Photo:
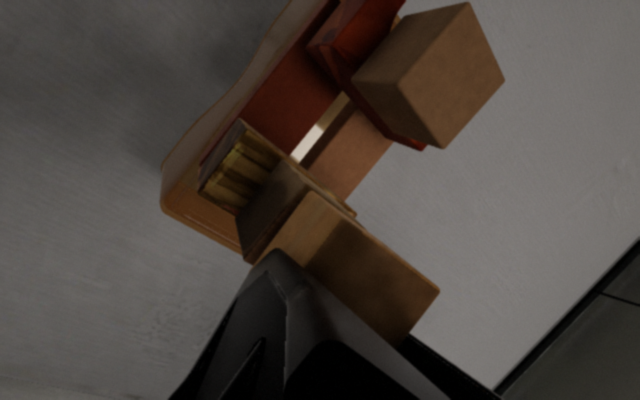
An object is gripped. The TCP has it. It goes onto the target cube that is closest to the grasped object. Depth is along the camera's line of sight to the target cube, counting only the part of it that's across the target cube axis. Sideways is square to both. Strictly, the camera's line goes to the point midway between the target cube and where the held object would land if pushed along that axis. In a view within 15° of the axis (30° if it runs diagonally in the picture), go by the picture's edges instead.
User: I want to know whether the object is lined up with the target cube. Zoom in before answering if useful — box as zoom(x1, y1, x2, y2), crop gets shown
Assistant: zoom(220, 120, 490, 390)
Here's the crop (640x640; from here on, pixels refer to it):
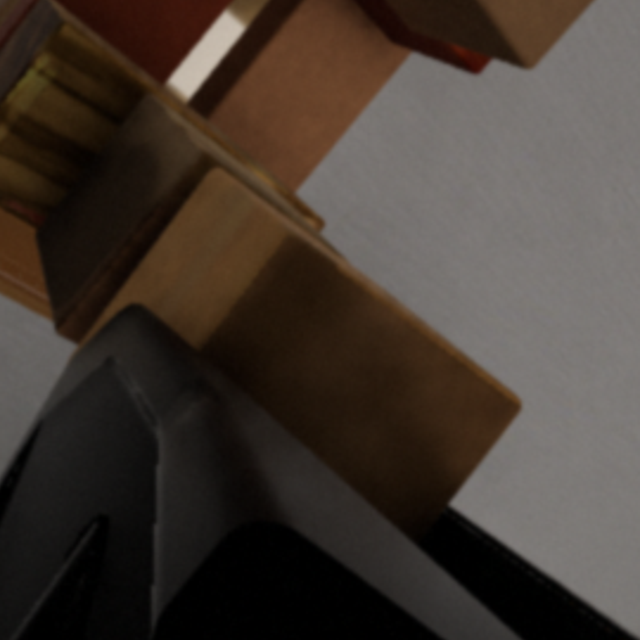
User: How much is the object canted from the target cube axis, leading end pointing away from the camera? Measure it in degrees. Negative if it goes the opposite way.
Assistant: 12
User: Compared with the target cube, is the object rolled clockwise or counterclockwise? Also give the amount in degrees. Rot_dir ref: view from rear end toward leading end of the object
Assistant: 1° counterclockwise
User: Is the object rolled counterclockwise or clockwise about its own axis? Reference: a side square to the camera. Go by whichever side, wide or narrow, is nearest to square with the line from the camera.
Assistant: Counterclockwise
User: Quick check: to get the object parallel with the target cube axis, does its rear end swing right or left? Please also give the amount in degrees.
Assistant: 1° right
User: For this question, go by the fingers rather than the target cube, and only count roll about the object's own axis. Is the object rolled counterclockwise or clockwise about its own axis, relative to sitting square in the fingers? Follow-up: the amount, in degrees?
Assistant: 1° clockwise
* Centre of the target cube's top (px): [213, 299]
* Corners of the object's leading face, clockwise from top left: [213, 162], [389, 293], [252, 471], [63, 362]
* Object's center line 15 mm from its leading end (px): [267, 383]
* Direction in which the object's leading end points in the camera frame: [-0.23, -0.21, 0.95]
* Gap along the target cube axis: 6.3 mm
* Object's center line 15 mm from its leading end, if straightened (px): [282, 403]
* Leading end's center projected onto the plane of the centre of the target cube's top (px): [217, 299]
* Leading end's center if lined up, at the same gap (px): [230, 325]
